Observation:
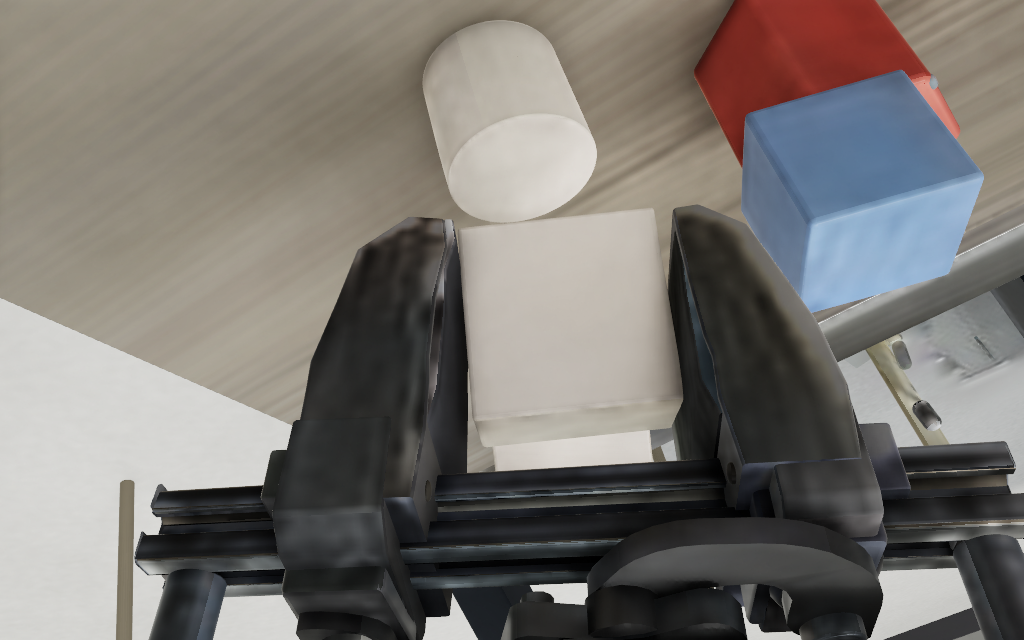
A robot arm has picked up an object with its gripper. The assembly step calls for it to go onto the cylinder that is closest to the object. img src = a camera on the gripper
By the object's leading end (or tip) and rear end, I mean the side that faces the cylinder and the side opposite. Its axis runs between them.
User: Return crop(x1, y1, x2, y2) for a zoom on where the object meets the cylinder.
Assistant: crop(270, 0, 850, 580)
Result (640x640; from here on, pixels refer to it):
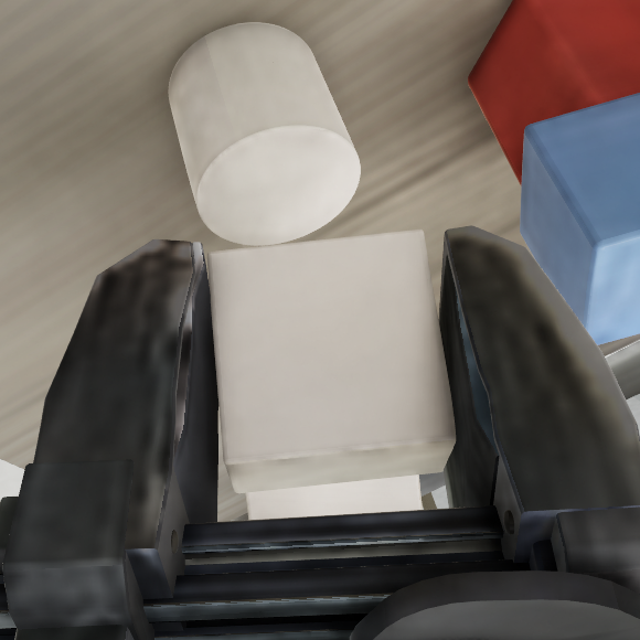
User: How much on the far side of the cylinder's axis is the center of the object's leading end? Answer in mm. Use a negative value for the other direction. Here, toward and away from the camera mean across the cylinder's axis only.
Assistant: 0.2
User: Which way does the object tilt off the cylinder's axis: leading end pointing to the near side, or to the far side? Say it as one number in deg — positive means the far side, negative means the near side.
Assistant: -13
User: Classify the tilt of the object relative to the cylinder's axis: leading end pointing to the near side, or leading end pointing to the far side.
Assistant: near side
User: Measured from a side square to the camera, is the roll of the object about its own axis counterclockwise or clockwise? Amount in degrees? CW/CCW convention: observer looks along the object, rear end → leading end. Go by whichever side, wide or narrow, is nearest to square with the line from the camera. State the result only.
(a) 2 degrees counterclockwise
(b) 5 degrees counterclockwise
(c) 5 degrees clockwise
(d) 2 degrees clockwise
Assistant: d
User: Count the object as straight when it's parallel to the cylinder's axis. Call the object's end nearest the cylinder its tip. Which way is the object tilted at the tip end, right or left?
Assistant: Right
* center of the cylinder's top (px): (280, 190)
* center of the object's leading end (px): (316, 330)
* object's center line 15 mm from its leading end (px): (327, 419)
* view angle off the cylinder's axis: 46 degrees
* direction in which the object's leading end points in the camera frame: [-0.09, -0.92, 0.37]
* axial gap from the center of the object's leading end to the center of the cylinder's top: 31.4 mm
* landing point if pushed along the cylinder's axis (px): (270, 195)
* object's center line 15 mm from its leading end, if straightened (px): (341, 406)
